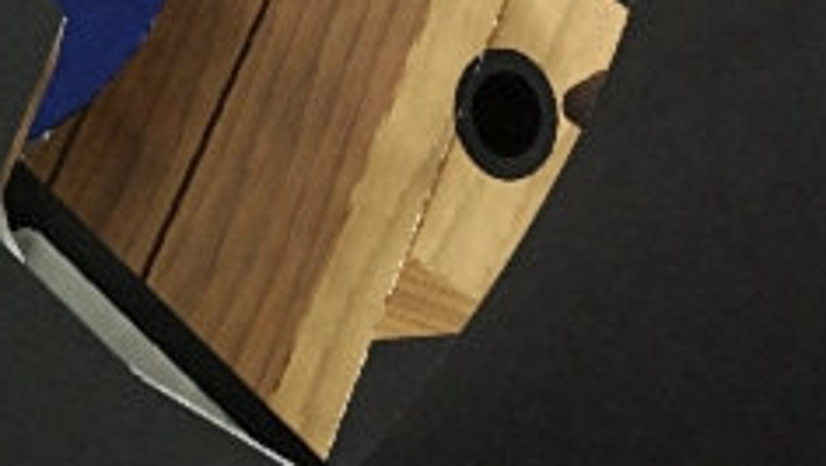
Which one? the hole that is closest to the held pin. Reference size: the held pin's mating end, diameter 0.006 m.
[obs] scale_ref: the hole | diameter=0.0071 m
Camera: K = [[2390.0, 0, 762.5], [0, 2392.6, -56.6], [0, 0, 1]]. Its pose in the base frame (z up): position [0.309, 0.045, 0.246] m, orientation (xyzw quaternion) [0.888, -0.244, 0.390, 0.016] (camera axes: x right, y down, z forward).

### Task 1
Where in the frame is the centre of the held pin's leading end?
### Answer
(572, 104)
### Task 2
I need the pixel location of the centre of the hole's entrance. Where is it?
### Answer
(507, 114)
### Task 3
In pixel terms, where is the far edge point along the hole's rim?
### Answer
(540, 108)
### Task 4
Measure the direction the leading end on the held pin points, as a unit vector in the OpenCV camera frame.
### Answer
[-0.75, 0.01, 0.67]
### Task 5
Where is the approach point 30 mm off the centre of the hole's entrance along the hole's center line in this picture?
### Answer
(762, 67)
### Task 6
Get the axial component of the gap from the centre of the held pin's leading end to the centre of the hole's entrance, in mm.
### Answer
3 mm
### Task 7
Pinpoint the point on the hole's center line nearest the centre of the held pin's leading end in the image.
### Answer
(533, 109)
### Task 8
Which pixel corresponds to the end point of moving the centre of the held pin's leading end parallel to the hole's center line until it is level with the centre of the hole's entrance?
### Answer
(545, 109)
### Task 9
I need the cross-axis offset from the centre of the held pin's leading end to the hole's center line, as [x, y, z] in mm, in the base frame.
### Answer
[-3.8, 1.7, 0.0]
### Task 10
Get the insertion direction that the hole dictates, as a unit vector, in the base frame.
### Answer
[0.00, 0.00, -1.00]
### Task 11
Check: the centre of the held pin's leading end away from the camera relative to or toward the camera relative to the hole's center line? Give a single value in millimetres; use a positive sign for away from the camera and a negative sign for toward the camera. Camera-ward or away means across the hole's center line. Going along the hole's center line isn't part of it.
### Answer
4
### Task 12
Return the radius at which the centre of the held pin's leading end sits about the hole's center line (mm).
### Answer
4 mm
